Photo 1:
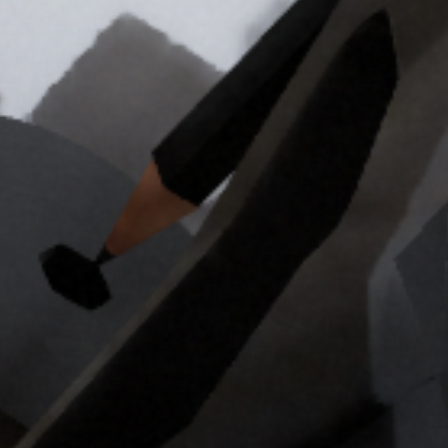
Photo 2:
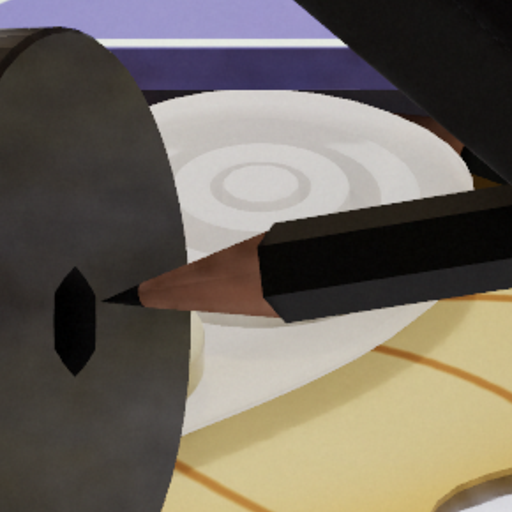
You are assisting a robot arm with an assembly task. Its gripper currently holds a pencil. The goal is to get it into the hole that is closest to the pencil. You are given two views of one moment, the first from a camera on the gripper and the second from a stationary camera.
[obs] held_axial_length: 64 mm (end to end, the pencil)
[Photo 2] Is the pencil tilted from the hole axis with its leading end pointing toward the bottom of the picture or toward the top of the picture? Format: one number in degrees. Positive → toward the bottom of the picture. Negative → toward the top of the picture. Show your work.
Leading end at (100, 301)
30 mm back along its center line: (442, 247)
If it were straight, that would be at (455, 299)
The difference has a component of 52.6 px toward the top of the picture
At about 13.07 px/mm, that's 52.6 / 13.07 = 4.0 mm
Its rear end leans asin(4.0 / 30) = 8° that way, so its leading end points toward the bottom of the picture
So: 8
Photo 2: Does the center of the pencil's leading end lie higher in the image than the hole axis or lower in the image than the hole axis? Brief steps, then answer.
Leading end at (100, 301), hole at (75, 321)
Gap along the axis ≈ 2.7 mm
Pushed straight in, it lands at (69, 302)
Its miss has a component of 19.6 px toward the top of the picture
Scale that way ≈ 12.59 px/mm
Offset = 19.6 / 12.59 = 1.6 mm
So: higher
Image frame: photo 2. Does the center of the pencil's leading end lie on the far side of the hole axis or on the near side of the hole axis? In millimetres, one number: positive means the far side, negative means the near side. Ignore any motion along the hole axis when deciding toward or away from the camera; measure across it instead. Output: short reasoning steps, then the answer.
Photo 2: leading end at (100, 301), hole at (75, 321)
Photo 1: leading end at (90, 270), hole at (75, 276)
Let g be the gap along the axis, d the offset away from photo 2's camera, and s the offset downward in photo 2
s ≈ -1.6 mm
In photo 2 it looks 2.0 mm out along the axis: 0.91 g + 0.42 d = 2.0
In photo 1 it looks 0.7 mm across the axis (right is positive): -0.99 d + 0.17 s = 0.7
Solving: g = 2.7 mm, d = -1.0 mm
So: -1.0
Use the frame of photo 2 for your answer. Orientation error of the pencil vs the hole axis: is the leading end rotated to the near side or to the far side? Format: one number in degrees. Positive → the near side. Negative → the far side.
-4
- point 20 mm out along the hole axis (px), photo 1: (196, 138)
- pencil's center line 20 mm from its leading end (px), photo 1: (210, 147)
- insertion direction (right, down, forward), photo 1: [-0.65, 0.72, 0.24]
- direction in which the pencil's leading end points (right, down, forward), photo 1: [-0.65, 0.66, 0.38]
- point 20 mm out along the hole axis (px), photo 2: (307, 320)
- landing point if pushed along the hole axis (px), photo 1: (74, 288)
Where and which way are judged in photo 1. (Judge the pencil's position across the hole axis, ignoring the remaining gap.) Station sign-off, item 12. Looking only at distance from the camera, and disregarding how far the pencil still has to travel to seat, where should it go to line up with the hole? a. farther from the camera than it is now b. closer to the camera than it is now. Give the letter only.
a
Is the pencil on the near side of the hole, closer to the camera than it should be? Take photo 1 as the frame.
Yes
